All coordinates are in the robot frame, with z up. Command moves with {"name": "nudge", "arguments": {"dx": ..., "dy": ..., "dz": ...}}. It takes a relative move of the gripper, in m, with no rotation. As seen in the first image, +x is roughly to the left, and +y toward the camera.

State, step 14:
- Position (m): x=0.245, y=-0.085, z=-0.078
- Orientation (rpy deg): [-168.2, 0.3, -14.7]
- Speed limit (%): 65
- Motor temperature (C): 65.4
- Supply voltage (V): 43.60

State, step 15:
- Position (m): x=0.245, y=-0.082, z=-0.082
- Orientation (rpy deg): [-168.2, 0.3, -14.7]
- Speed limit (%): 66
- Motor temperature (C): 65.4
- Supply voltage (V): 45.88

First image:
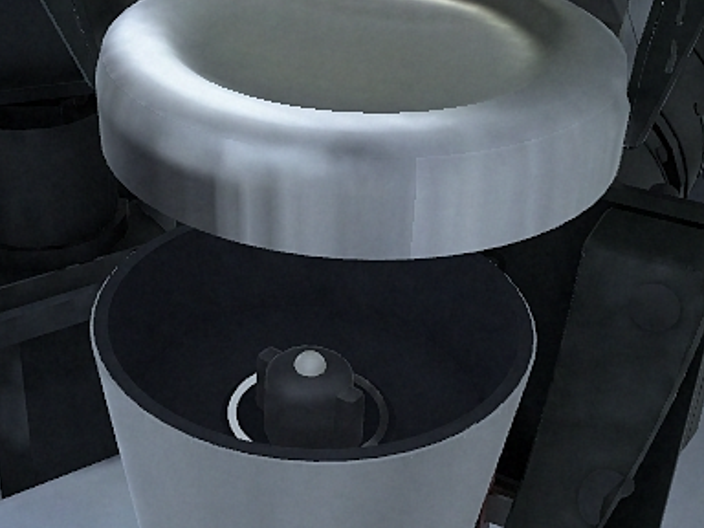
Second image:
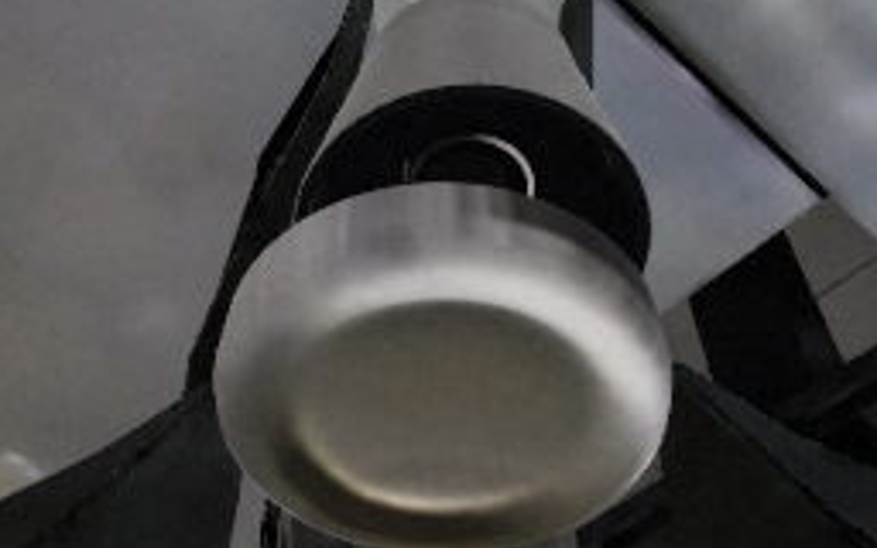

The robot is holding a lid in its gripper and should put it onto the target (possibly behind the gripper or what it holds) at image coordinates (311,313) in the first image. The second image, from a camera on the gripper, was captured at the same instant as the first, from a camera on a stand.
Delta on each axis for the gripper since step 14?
x=0.000, y=0.003, z=-0.004
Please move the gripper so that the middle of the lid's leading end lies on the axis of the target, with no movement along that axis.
{"name": "nudge", "arguments": {"dx": 0.005, "dy": -0.001, "dz": 0.000}}
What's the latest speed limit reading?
66%
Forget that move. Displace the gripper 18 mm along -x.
{"name": "nudge", "arguments": {"dx": -0.018, "dy": 0.000, "dz": 0.000}}
